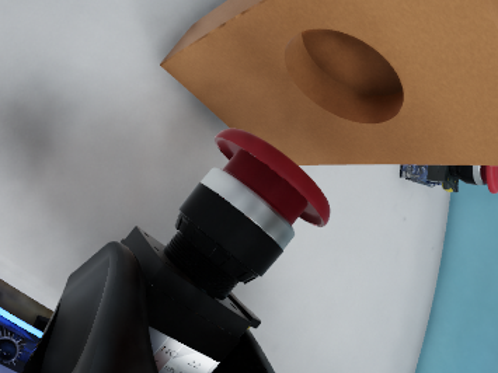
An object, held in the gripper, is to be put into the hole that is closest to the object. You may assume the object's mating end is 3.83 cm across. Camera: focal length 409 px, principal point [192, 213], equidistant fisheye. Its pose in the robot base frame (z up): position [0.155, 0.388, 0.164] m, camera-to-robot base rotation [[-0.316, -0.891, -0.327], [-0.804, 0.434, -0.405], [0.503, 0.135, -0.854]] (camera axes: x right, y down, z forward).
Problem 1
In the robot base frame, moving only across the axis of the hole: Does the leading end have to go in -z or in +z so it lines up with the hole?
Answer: +z
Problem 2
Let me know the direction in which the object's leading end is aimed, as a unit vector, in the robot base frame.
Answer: [0.49, -0.84, 0.22]
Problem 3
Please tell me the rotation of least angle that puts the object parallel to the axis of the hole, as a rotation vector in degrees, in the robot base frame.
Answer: [11, 7, 0]
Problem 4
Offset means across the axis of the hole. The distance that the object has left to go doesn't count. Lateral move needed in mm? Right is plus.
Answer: 2.7 mm
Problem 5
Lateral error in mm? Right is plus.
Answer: -2.7 mm
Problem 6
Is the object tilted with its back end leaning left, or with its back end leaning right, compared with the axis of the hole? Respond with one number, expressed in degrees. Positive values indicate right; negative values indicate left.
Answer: -8
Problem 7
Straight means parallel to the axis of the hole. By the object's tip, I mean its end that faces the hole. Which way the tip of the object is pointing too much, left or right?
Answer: It points too much to the right.
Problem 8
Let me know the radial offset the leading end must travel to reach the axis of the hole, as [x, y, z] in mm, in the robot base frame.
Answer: [-0.5, -0.3, 3.6]
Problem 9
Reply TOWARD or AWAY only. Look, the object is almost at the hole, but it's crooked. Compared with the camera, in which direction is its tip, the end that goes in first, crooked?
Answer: TOWARD
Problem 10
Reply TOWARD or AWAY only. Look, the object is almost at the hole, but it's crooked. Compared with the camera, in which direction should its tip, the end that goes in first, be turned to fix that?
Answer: AWAY
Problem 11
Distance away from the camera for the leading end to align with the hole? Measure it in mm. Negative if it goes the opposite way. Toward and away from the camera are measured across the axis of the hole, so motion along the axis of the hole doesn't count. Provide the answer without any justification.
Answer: -2.5
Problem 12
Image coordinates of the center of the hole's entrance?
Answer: [342, 80]
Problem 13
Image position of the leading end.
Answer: [281, 166]
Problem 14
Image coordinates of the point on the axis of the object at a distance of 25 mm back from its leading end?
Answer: [224, 238]
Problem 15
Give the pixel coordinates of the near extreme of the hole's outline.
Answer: [363, 41]
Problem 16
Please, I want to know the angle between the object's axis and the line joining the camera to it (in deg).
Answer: 78
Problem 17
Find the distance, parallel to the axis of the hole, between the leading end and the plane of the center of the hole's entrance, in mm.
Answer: 34.2 mm
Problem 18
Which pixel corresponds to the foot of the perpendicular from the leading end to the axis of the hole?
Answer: [292, 168]
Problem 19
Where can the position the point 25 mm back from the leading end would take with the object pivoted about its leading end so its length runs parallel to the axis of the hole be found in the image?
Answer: [235, 244]
